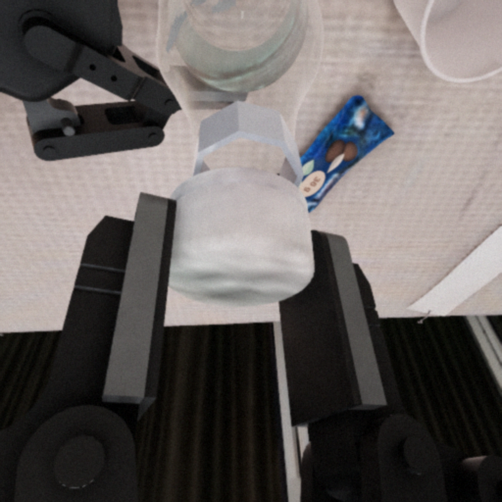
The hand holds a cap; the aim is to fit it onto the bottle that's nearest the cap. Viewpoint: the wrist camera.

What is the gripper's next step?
Swing the cap's rear end 13° toward the camera, pivoting on its leading end. Shift the cap 2.2 mm right and 4.2 mm toward the camera. Then push it straight on.

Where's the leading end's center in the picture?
(238, 213)

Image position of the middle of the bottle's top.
(246, 182)

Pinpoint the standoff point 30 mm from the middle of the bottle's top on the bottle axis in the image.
(251, 287)

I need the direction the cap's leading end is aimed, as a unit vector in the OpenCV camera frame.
[-0.01, -0.87, 0.49]

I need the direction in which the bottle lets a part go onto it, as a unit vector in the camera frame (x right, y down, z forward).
[-0.04, -0.74, 0.67]

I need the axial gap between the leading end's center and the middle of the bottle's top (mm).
6.0 mm

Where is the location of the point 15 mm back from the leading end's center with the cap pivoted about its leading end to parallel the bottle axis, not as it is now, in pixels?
(239, 264)

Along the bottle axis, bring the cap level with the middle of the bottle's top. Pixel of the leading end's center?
(237, 197)
